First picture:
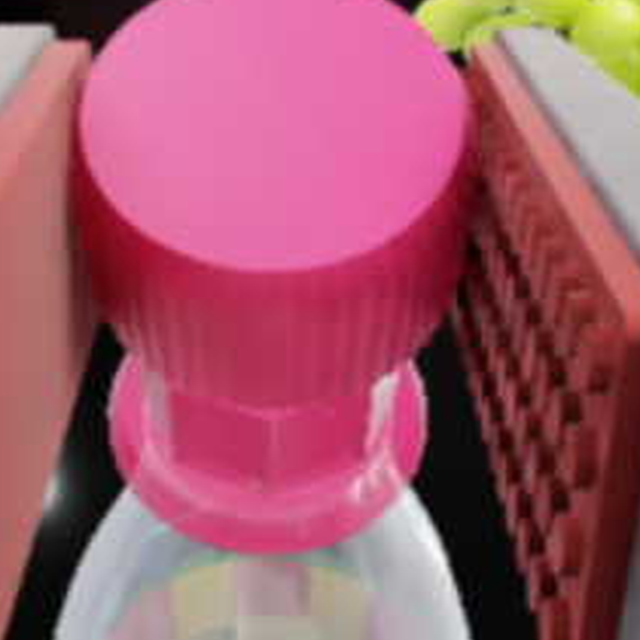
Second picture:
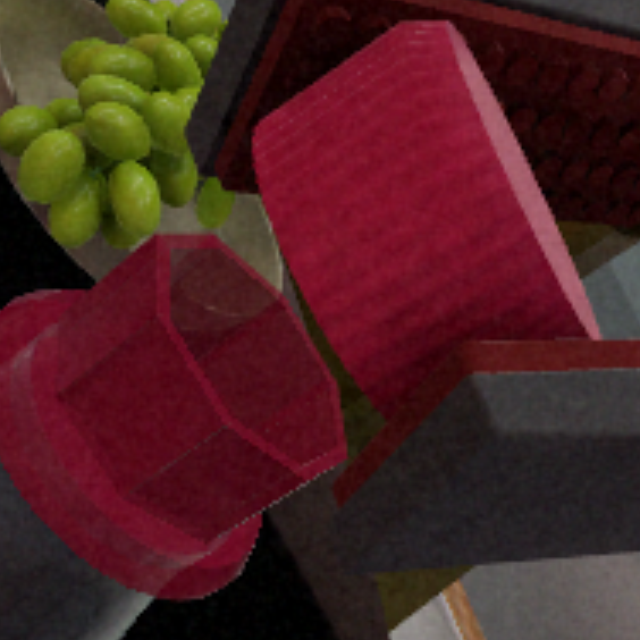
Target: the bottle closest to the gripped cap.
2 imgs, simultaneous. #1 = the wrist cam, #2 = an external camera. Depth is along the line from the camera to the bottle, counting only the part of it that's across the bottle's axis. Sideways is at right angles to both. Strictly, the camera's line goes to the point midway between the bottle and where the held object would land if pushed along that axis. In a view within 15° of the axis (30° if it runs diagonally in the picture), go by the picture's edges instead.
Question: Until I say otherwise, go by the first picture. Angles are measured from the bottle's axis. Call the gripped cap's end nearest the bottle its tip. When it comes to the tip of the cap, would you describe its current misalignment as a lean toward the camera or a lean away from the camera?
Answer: Away
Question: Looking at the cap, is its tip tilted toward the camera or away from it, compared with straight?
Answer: away
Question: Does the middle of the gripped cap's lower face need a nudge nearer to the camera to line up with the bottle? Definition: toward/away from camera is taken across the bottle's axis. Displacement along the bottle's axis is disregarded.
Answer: No
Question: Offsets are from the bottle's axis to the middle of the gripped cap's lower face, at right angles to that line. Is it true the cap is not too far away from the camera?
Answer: Yes
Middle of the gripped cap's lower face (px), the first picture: (274, 247)
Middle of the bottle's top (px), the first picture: (269, 305)
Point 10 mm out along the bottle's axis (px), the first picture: (270, 227)
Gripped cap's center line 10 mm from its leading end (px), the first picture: (272, 167)
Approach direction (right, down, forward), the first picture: [-0.02, 0.51, 0.86]
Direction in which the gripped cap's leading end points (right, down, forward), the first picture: [0.00, 0.41, 0.91]
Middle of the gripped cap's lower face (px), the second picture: (362, 294)
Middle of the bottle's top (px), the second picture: (258, 353)
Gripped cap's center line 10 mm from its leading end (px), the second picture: (464, 233)
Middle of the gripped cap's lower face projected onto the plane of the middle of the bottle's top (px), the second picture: (274, 357)
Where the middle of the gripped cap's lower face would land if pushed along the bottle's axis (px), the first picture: (272, 326)
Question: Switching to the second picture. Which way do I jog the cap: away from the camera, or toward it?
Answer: toward
